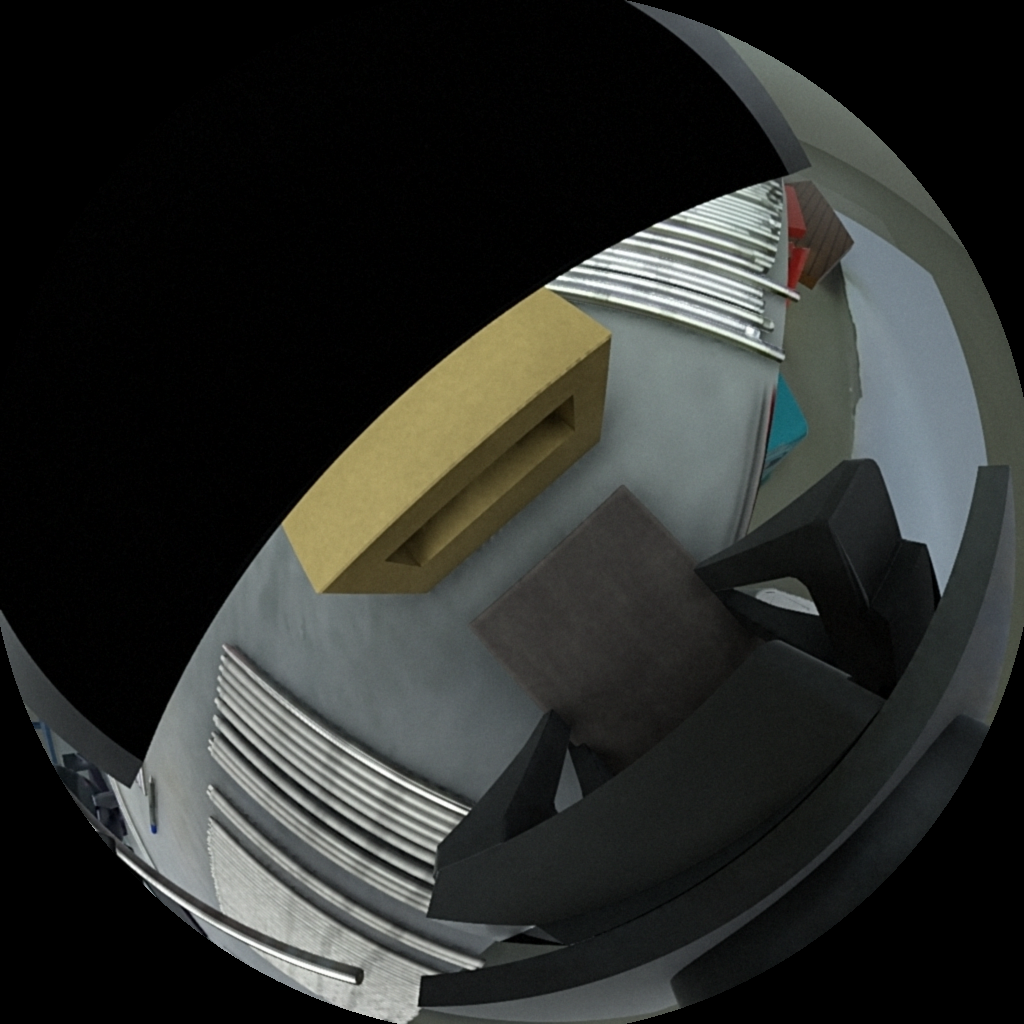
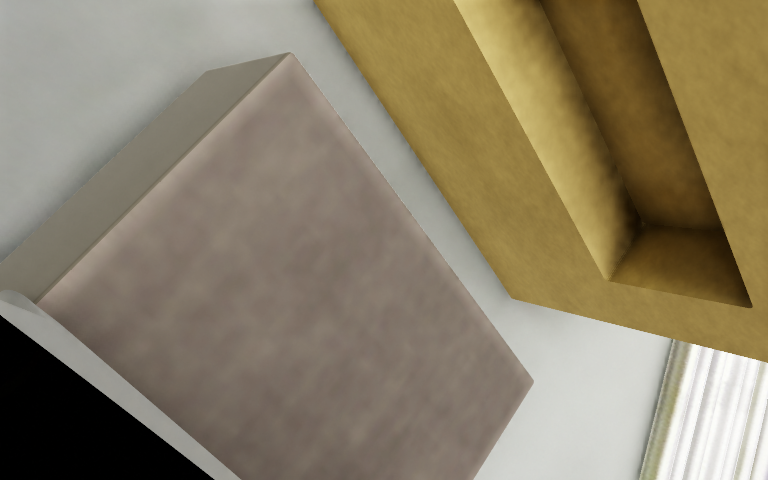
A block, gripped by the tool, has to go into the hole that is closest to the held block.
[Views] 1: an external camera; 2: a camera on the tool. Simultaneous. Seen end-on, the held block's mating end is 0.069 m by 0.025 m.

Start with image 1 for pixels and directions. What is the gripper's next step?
Shift the block 2.5 cm to the near side. Then guide it straight in.
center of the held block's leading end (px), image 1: (548, 558)
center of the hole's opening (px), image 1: (488, 489)
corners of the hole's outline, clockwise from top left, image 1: (383, 561), (573, 393), (575, 432), (421, 567)
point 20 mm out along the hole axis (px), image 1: (532, 538)
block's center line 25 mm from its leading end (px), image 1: (596, 611)
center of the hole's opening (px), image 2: (597, 133)
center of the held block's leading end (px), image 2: (385, 237)
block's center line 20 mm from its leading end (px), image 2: (305, 335)
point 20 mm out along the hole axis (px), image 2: (523, 234)
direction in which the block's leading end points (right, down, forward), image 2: [0.59, -0.73, 0.35]
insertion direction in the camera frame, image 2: [0.60, -0.72, 0.35]
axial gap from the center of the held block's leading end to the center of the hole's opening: 2.5 cm
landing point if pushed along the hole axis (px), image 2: (472, 133)
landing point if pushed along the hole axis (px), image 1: (504, 507)
